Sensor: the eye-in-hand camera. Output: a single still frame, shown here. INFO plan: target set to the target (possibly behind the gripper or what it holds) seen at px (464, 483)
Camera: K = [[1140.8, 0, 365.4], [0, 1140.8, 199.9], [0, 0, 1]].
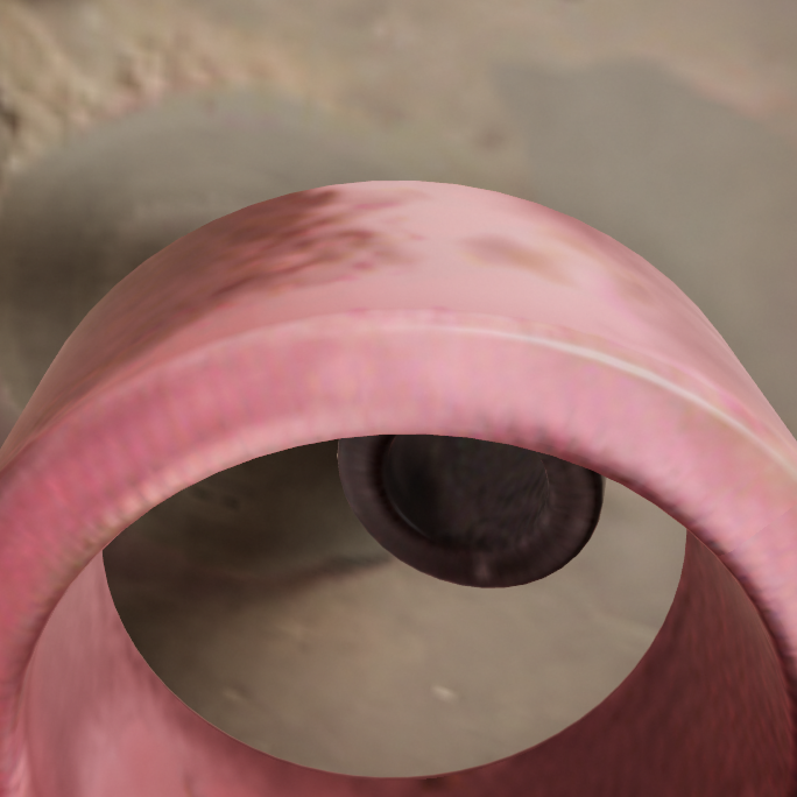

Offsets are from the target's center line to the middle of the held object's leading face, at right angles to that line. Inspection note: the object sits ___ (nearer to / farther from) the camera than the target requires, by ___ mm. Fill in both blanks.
Nearer to, 1.2 mm

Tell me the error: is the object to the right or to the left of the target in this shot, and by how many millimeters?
To the left, 4.6 millimeters

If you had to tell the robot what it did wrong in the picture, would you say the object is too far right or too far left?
I'd say it's too far left.

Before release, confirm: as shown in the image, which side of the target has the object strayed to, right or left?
Left

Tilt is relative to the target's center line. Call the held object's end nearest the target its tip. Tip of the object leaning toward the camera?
No

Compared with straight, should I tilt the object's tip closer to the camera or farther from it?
Closer to the camera.

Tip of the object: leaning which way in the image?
Left

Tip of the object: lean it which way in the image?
Right

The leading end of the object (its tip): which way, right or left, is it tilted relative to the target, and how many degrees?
Left, 14°
